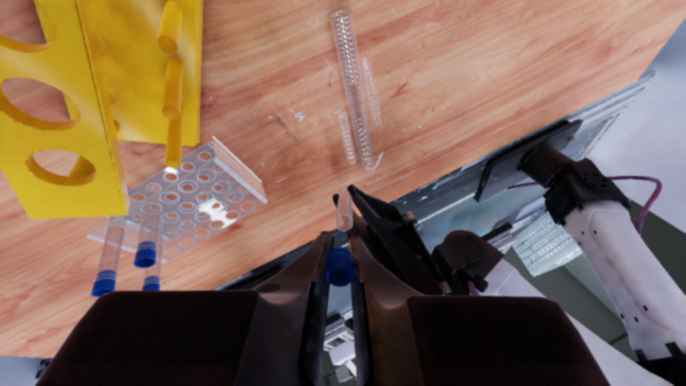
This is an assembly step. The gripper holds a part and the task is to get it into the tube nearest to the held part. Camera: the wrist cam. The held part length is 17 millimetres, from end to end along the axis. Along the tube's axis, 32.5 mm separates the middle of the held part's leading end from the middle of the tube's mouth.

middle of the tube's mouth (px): (343,222)
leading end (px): (340,253)
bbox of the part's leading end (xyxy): [330, 245, 350, 261]
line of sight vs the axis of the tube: 24 deg
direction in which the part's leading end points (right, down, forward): [0.02, -0.46, 0.89]
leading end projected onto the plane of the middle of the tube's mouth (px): (342,227)
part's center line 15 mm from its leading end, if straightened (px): (338,270)

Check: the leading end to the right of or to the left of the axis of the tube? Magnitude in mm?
left, 0.9 mm

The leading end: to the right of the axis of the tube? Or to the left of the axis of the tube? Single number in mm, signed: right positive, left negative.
-0.9

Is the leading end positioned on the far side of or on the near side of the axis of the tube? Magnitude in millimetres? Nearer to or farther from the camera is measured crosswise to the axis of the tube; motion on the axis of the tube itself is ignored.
far side, 3.2 mm

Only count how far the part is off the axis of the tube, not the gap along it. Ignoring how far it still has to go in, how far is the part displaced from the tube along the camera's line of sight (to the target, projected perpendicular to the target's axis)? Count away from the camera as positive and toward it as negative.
+3.2 mm

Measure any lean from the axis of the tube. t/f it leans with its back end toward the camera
false

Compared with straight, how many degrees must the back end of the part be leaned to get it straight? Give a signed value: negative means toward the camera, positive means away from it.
-10°
